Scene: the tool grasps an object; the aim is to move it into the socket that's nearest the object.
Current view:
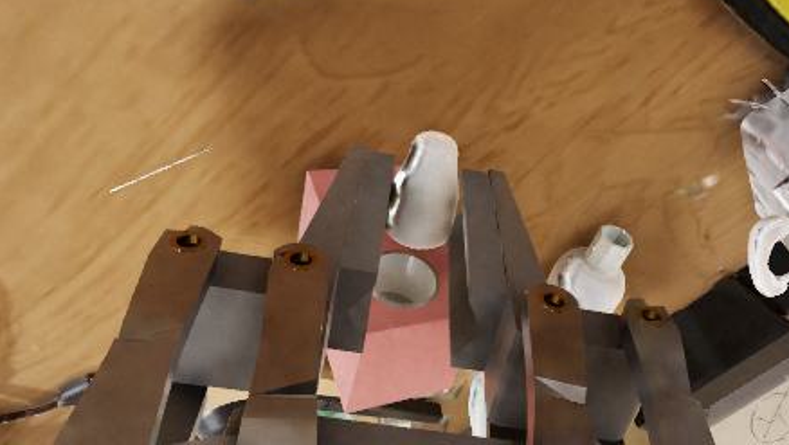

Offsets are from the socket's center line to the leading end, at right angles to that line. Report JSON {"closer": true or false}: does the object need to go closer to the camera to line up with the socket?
{"closer": true}
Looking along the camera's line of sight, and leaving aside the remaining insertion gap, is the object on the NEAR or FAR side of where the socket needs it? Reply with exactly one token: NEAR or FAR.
FAR
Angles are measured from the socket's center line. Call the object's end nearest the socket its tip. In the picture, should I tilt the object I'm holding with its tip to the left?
Yes
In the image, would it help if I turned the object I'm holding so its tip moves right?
No
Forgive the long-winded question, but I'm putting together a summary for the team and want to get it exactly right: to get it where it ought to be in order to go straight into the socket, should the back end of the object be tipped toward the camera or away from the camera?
Toward
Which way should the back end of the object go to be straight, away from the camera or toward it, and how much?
Toward the camera, 6 degrees.
